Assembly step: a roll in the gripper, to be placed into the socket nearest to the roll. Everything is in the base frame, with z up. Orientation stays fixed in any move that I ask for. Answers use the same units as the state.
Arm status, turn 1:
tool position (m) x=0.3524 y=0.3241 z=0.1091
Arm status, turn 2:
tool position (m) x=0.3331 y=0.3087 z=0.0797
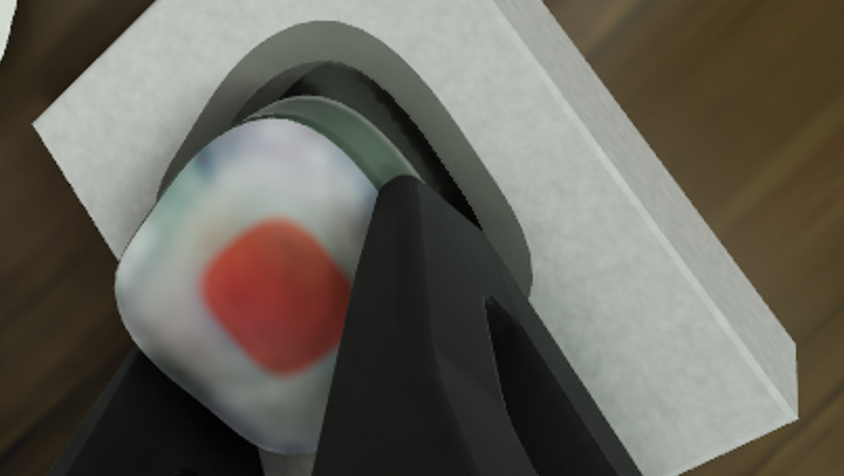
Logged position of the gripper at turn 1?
x=0.3524 y=0.3241 z=0.1091
